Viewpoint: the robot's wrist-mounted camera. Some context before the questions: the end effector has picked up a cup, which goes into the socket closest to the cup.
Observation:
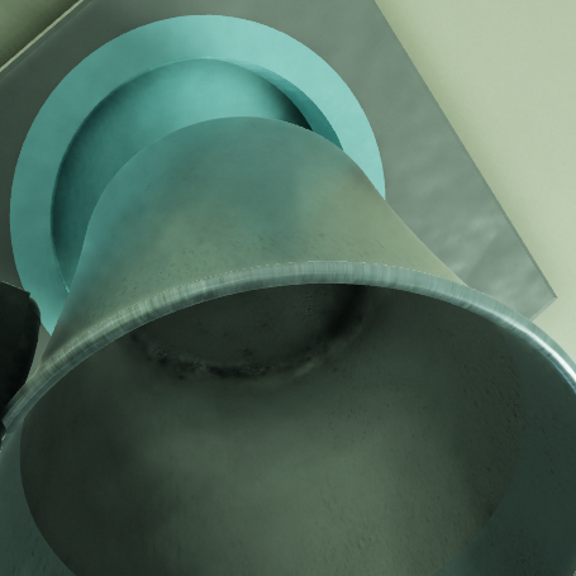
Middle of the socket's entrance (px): (210, 221)
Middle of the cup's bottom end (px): (237, 257)
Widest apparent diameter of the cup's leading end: 287 px
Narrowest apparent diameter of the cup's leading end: 255 px
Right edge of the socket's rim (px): (354, 213)
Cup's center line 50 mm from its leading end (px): (268, 409)
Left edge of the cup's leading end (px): (91, 254)
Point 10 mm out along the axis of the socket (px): (224, 230)
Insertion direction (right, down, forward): [-0.31, -0.28, 0.91]
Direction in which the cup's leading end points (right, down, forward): [-0.10, -0.52, 0.85]
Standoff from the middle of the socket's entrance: 11.8 mm
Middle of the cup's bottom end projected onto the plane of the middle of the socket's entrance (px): (220, 246)

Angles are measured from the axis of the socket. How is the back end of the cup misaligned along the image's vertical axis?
Tilted down

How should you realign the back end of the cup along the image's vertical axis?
Tilt it up

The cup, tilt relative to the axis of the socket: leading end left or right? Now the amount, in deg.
Right, 12 deg

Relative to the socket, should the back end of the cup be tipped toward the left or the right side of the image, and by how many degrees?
Toward the right side, 12 degrees

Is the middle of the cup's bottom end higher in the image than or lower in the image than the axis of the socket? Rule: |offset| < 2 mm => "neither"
Lower
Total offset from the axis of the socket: 5.8 mm
